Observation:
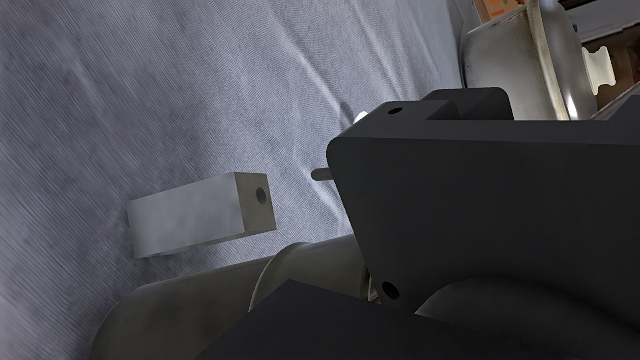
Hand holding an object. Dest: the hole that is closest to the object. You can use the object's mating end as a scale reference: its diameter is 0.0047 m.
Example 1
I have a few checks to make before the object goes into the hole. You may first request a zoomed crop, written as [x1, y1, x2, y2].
[230, 130, 330, 230]
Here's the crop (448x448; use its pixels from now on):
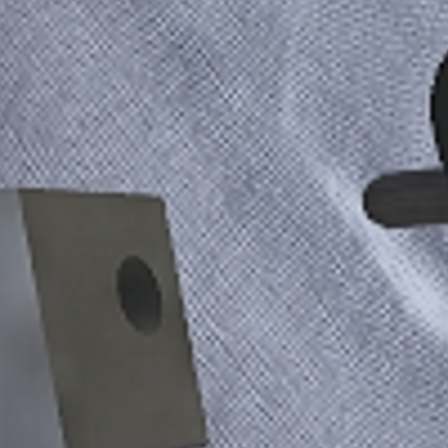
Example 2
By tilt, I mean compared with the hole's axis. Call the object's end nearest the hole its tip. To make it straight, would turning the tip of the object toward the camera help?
Yes
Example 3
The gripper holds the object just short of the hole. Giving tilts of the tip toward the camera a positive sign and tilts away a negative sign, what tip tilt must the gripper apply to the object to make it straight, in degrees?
+9°
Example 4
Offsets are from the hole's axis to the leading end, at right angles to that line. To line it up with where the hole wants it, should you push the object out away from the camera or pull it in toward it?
Pull in
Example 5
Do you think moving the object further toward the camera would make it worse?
No
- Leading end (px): [373, 202]
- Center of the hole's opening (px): [140, 295]
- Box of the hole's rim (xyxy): [117, 256, 162, 334]
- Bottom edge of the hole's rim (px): [150, 334]
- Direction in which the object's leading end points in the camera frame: [-0.82, 0.07, 0.57]
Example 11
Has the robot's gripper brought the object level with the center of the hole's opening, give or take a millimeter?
No
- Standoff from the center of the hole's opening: 20 mm
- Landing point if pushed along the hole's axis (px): [153, 261]
